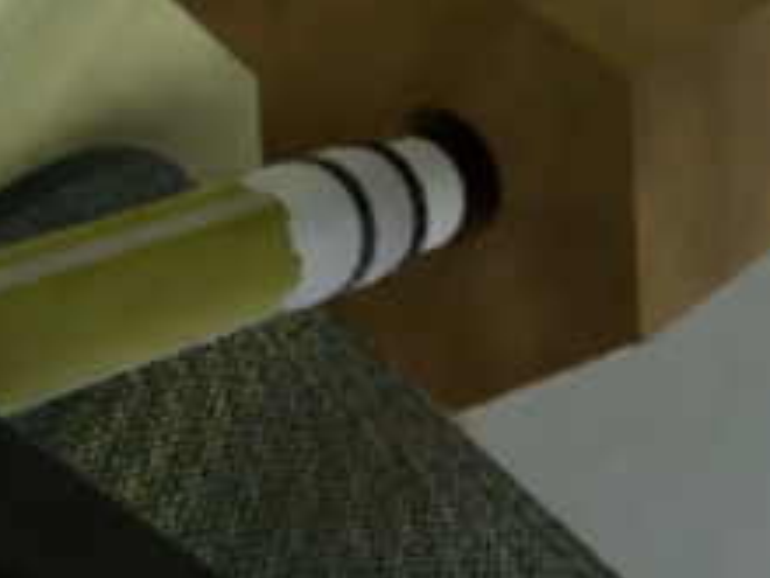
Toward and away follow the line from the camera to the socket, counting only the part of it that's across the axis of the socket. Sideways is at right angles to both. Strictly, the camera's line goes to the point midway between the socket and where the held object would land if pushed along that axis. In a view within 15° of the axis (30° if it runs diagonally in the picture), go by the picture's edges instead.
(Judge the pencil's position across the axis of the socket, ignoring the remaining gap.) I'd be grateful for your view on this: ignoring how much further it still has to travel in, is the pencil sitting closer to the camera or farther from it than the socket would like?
farther
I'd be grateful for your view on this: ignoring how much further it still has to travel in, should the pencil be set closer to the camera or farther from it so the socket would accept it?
closer
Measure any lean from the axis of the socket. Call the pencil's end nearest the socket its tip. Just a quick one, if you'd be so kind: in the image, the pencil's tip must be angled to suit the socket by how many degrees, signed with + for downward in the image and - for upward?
-7°
